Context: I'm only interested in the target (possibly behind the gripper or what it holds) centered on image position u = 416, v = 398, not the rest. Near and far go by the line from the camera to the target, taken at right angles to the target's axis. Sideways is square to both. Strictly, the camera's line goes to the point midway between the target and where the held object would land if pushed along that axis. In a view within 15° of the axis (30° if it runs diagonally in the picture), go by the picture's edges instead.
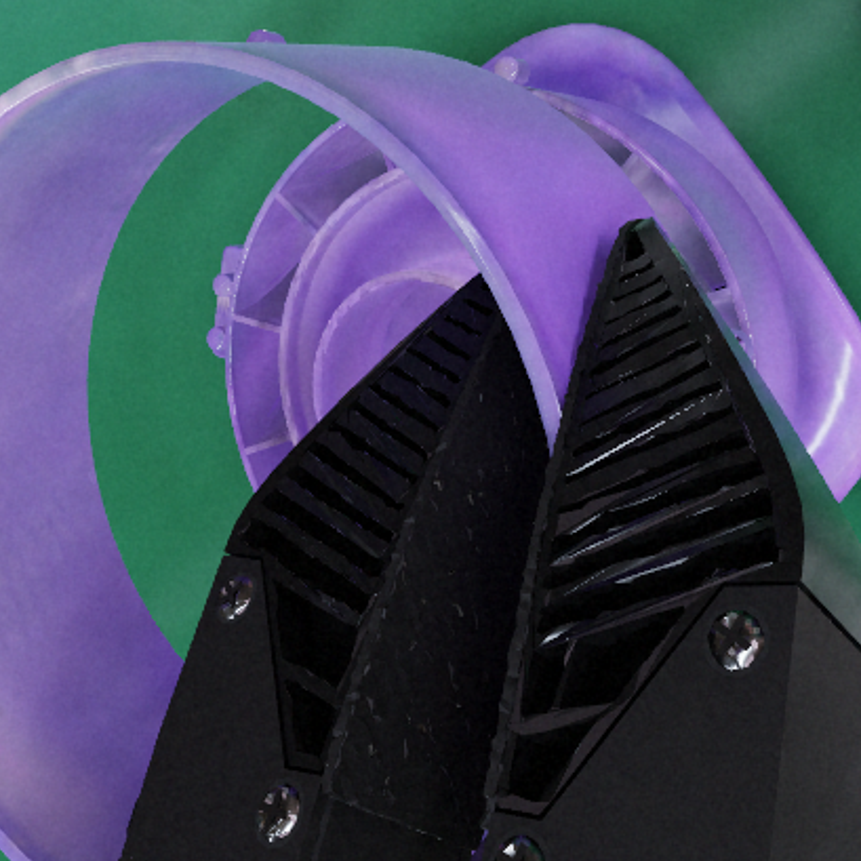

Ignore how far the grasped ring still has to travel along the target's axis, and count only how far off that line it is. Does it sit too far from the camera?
No.
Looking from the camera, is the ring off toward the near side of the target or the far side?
Near side
